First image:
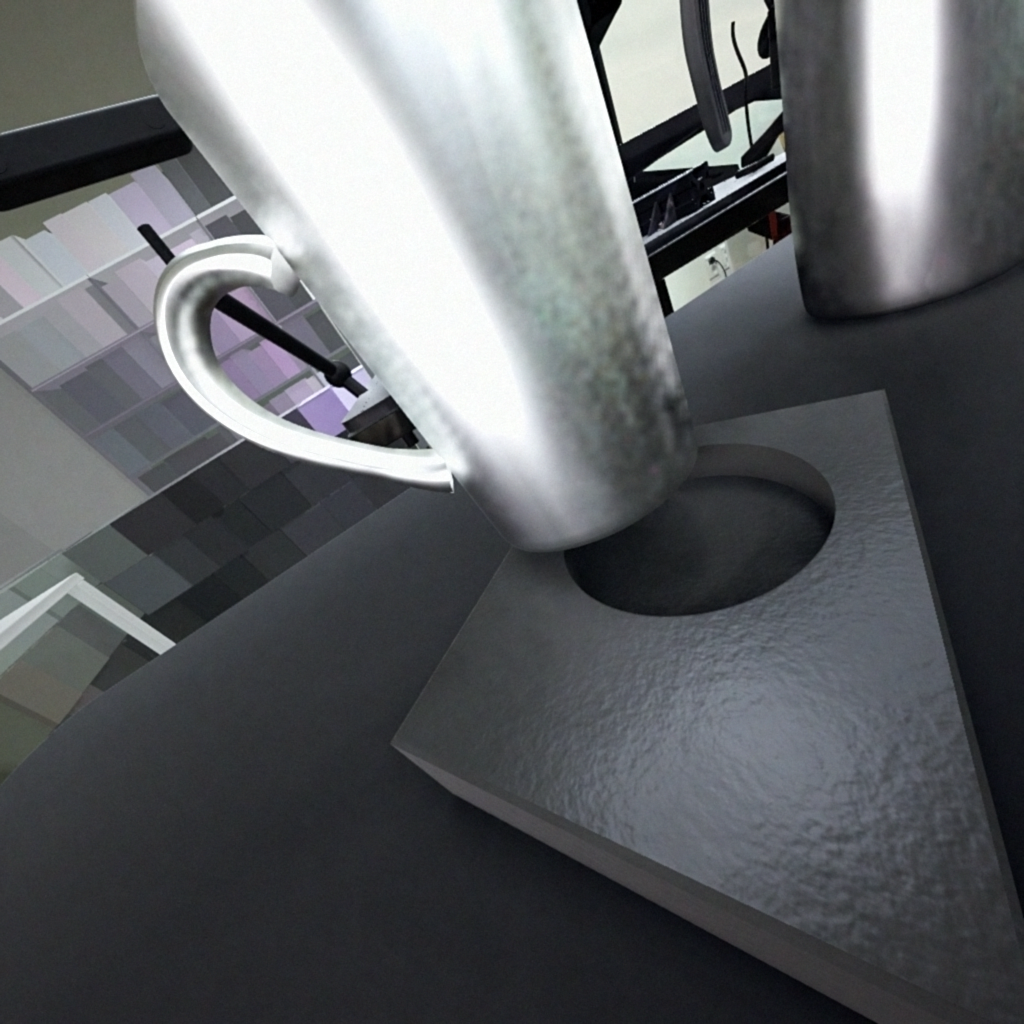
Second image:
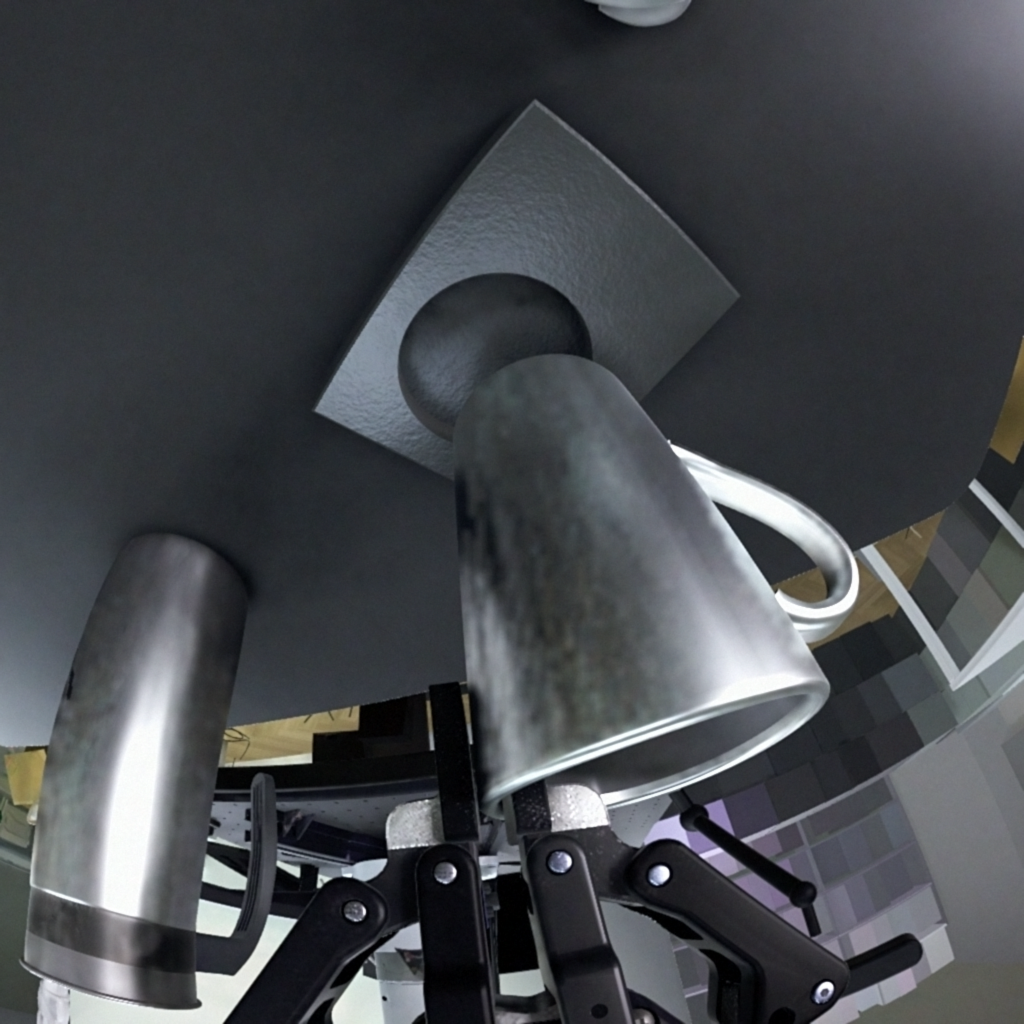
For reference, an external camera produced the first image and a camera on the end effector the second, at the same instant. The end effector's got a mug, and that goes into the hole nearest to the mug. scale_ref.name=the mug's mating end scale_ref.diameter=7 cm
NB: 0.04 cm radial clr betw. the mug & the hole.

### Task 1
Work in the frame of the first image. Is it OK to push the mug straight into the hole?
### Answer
No. Swing the mug's tail end 2° to the right and 5° toward the viewer, pivoting on its leading end. Shift the mug 20.2 mm to the right and 20.3 mm toward the viewer. Then slide it straight in.
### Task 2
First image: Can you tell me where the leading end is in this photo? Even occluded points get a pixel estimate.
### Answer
(591, 485)
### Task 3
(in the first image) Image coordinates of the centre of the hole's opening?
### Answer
(677, 515)
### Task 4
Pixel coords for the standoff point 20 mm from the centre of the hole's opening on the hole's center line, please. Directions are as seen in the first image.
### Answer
(657, 458)
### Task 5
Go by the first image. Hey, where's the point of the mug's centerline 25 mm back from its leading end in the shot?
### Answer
(558, 420)
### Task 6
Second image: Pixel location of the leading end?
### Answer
(543, 431)
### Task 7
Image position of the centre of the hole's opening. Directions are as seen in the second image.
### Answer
(497, 368)
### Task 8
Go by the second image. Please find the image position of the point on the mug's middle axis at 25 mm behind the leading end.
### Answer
(560, 476)
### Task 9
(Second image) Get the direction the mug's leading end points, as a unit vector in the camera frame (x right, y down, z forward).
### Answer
[-0.18, -0.72, 0.67]
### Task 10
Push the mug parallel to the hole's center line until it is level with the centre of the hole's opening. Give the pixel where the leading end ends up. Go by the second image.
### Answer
(539, 420)
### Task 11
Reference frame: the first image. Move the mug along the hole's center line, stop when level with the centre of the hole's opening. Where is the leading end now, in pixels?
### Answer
(600, 504)
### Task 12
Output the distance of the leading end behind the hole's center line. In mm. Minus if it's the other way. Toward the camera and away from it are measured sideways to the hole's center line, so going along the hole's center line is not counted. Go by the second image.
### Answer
27.4
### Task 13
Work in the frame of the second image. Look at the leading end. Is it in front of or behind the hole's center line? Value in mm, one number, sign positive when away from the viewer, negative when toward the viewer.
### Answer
27.4
